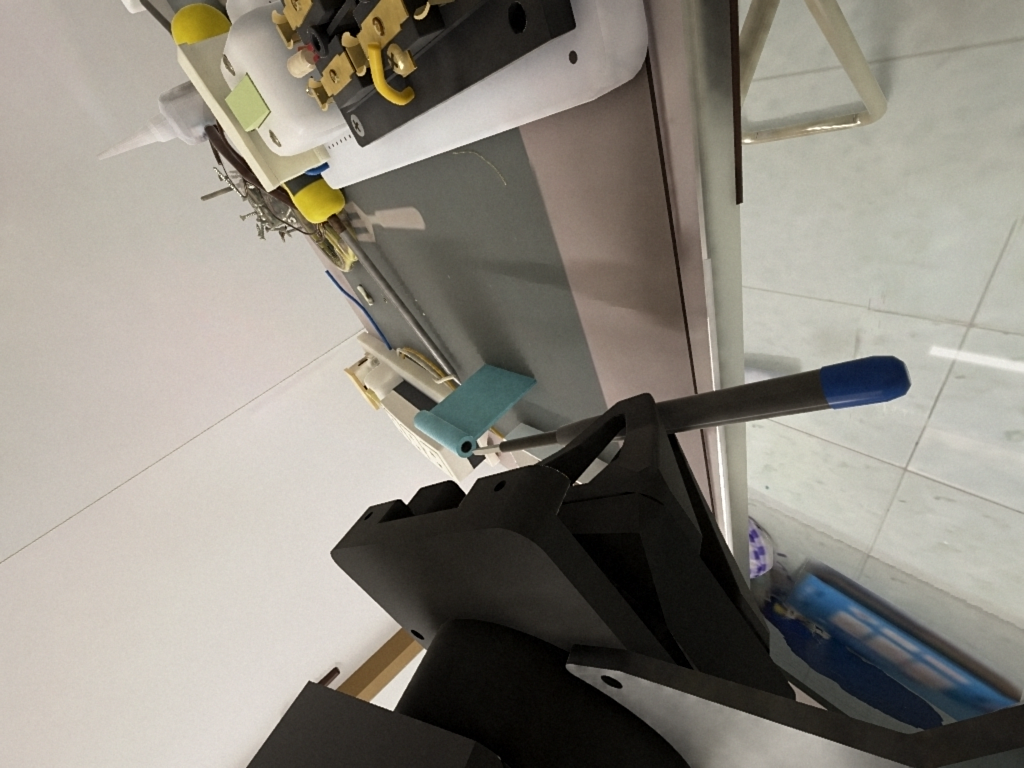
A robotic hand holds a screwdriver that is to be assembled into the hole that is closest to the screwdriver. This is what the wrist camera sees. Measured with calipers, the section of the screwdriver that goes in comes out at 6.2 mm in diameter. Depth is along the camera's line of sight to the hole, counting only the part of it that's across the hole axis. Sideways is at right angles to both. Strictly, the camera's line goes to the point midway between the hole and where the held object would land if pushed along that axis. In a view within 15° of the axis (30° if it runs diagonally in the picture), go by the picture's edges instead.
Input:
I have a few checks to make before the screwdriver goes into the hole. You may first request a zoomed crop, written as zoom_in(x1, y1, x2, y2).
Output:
zoom_in(440, 420, 540, 520)
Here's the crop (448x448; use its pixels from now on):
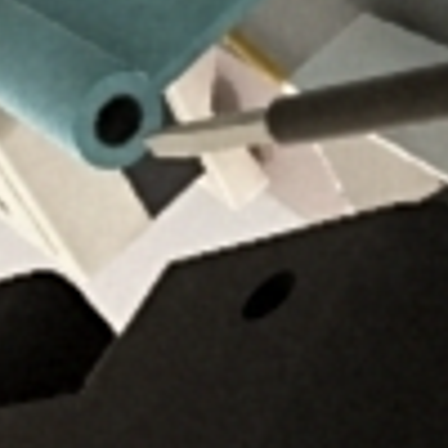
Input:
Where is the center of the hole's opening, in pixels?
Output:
(118, 121)
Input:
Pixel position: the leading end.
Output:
(150, 146)
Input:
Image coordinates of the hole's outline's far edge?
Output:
(137, 132)
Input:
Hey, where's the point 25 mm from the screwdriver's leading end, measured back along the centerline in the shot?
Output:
(265, 125)
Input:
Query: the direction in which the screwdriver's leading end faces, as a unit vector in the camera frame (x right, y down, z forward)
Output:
[-0.62, 0.22, 0.75]
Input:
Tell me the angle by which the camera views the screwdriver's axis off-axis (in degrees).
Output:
34
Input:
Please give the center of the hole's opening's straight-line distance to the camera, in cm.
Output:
25.0 cm
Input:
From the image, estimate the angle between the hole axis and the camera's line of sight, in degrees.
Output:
37
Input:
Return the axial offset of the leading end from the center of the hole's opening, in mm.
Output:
3.4
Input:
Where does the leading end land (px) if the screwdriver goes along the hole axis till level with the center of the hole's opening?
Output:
(136, 137)
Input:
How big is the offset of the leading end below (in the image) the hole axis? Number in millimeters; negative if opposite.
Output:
0.6
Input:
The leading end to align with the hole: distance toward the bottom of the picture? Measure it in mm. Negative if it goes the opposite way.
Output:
-0.6
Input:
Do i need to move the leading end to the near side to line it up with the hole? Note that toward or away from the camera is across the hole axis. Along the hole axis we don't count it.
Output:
Yes
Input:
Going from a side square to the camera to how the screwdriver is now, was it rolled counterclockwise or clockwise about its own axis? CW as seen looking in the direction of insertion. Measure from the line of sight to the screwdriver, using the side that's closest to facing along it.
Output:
Counterclockwise
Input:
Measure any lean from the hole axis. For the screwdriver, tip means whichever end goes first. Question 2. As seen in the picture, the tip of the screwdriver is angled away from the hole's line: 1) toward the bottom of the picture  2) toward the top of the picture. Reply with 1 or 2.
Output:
1
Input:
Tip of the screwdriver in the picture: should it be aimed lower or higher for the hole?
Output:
higher
